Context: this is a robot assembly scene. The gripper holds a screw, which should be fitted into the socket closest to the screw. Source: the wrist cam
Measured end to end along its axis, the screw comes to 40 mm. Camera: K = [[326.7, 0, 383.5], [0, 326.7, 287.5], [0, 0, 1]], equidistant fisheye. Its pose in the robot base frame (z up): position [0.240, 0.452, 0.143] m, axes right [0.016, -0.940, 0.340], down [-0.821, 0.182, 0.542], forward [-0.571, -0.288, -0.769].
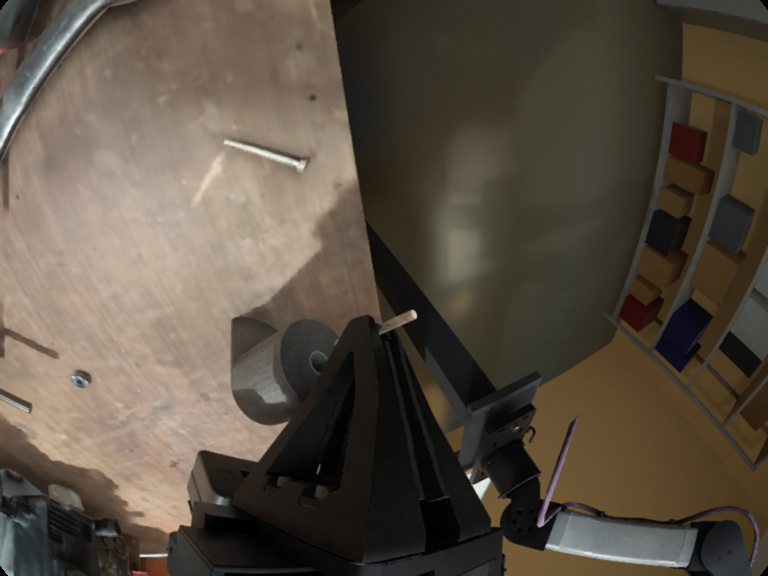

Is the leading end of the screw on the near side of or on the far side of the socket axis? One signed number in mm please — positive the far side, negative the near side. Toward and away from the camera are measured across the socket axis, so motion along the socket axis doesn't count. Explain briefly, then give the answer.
Leading end at (340, 346), socket at (319, 363)
Gap along the axis ≈ 17.1 mm
Pushed straight in, it lands at (314, 358)
Its miss has a component of 2.7 px to the near side
Scale that way ≈ 1.56 px/mm
Offset = 2.7 / 1.56 = 1.7 mm
Answer: -1.7
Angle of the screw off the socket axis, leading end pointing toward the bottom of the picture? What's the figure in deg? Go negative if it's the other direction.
-1
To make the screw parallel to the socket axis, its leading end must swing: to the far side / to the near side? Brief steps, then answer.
Leading end at (340, 346)
30 mm back along its center line: (392, 323)
If it were straight, that would be at (396, 319)
The difference has a component of 5.2 px to the near side
At about 1.41 px/mm, that's 5.2 / 1.41 = 3.7 mm
Its tail end leans asin(3.7 / 30) = 7° that way, so its leading end points to the far side
Answer: Near side
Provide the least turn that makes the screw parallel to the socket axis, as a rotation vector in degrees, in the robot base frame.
[5, 2, -4]
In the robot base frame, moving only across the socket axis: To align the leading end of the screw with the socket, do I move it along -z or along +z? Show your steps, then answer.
Move toward the bottom of the picture ≈ 2.6 mm, along [-0.66, -0.21, 0.72]
Move to the far side ≈ 1.7 mm, along [-0.38, -0.73, -0.56]
z: 2.6 × 0.72 + 1.7 × -0.56 = 0.9 mm
Answer: +z
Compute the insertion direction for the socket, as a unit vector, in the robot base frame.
[-0.64, 0.65, -0.40]
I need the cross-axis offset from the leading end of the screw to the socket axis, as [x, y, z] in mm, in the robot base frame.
[-2.4, -1.8, 0.9]
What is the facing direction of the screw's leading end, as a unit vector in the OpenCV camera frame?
[-0.70, 0.39, 0.60]
